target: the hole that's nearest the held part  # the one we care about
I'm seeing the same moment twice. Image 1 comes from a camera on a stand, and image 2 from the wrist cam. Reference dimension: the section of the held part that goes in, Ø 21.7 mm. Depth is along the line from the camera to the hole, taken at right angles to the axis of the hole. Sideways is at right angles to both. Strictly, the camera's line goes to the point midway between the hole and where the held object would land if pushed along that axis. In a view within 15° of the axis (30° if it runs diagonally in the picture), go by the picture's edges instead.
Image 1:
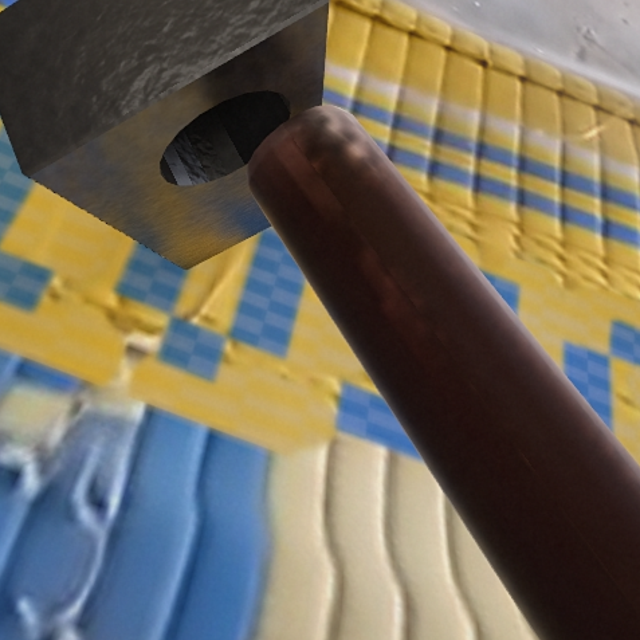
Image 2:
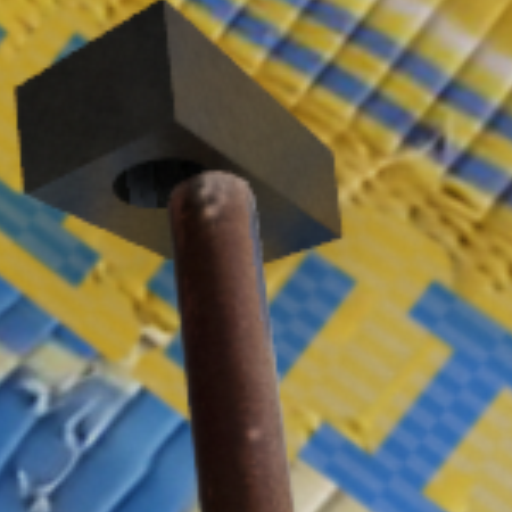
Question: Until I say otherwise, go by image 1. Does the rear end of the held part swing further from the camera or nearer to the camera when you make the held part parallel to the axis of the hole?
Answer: further
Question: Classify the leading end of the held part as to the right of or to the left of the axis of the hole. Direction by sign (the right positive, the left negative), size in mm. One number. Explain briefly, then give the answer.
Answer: Leading end at (294, 148), hole at (225, 143)
Gap along the axis ≈ 5.2 mm
Pushed straight in, it lands at (280, 125)
Its miss has a component of 57.1 px to the right
Scale that way ≈ 5.66 px/mm
Offset = 57.1 / 5.66 = 10.1 mm
Answer: 10.1
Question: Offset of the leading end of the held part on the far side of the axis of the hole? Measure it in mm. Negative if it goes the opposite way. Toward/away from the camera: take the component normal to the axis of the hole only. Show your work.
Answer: Image 1: leading end at (294, 148), hole at (225, 143)
Image 2: leading end at (209, 196), hole at (163, 184)
Let g be the gap along the axis, d the offset away from image 1's camera, and s the offset to the right in image 1
s ≈ 10.1 mm
In image 1 it looks 6.8 mm out along the axis: 0.89 g + 0.45 d - 0.03 s = 6.8
In image 2 it looks 11.3 mm across the axis (right is positive): 0.66 d + 0.75 s = 11.3
Solving: g = 5.1 mm, d = 5.6 mm
Answer: 5.6
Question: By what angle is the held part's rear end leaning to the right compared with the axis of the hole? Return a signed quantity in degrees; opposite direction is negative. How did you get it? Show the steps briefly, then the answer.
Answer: Leading end at (294, 148)
50 mm back along its center line: (479, 404)
If it were straight, that would be at (450, 411)
The difference has a component of 27.1 px to the right
At about 7.25 px/mm, that's 27.1 / 7.25 = 3.7 mm
Its rear end leans asin(3.7 / 50) = 4° that way, so its leading end points to the left
Answer: 4
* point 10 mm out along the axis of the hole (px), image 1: (250, 190)
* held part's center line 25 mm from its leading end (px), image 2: (220, 288)
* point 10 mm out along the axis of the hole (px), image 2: (167, 223)
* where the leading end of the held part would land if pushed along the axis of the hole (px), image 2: (207, 176)
